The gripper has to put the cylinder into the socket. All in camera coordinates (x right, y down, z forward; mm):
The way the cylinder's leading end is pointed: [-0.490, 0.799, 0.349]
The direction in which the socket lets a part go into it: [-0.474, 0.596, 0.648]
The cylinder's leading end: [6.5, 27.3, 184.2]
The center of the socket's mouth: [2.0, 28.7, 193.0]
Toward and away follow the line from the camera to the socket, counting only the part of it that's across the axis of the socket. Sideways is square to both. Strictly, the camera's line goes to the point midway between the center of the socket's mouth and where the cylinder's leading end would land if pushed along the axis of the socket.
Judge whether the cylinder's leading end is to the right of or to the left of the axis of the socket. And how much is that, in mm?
3.3 mm right
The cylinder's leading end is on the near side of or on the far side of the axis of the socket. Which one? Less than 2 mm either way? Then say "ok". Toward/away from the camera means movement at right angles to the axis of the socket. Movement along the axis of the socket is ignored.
Near side
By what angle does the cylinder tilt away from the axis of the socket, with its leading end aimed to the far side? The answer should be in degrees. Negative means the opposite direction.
-19
